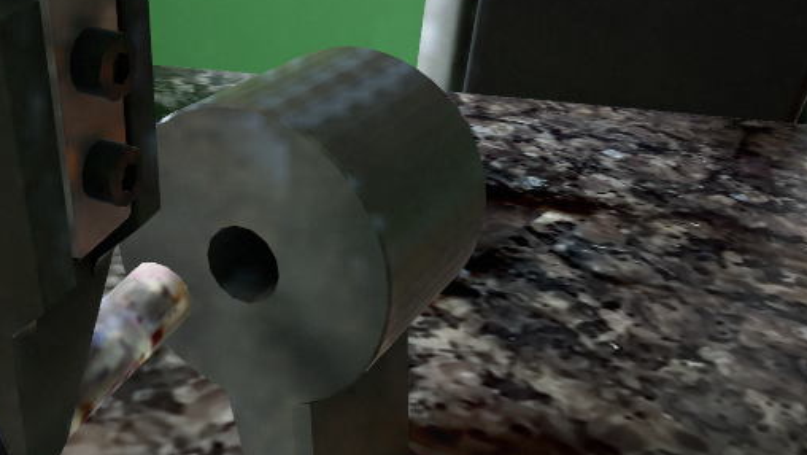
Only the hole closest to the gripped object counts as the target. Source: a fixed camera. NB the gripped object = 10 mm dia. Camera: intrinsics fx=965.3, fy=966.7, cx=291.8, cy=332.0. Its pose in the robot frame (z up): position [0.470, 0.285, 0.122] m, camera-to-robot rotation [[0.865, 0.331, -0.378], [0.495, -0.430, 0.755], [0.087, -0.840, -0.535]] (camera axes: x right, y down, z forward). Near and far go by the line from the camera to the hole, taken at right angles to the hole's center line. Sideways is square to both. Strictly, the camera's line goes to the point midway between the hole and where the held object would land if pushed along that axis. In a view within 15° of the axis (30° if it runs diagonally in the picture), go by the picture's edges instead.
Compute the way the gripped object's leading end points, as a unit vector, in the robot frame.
[-0.01, 0.98, 0.19]
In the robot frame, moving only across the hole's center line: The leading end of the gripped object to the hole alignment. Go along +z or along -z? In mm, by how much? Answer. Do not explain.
+z, 1.4 mm
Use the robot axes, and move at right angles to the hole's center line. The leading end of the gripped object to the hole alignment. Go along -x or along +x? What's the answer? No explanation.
+x
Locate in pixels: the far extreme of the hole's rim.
(216,282)
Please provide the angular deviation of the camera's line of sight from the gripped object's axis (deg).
53.4 deg
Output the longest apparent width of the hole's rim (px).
84 px
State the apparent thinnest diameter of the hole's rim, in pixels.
63 px
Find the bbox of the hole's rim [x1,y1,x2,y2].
[207, 225, 278, 303]
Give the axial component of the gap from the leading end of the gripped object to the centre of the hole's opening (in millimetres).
10.5 mm
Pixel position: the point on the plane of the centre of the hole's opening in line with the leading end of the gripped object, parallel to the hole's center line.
(207,261)
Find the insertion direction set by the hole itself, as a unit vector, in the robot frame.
[0.00, 1.00, 0.00]
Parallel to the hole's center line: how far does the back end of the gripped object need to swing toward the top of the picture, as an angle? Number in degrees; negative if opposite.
7.9
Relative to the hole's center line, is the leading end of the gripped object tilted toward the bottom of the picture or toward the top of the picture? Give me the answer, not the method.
up
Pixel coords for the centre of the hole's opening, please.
(242,265)
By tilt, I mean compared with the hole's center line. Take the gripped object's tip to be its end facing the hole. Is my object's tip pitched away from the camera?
No.
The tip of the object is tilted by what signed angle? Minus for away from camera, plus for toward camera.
+7.8°
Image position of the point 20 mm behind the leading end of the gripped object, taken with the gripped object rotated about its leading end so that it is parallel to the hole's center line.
(71,352)
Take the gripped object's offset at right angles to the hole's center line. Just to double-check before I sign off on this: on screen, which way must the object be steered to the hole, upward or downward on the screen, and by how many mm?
Downward, 3.4 mm
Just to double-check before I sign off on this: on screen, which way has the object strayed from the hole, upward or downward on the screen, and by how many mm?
Upward, 3.4 mm
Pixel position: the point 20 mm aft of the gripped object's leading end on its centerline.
(74,376)
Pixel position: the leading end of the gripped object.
(165,289)
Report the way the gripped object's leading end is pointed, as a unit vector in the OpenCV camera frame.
[0.50, -0.58, 0.64]
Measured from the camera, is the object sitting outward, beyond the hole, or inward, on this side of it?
Outward
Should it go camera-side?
Yes.
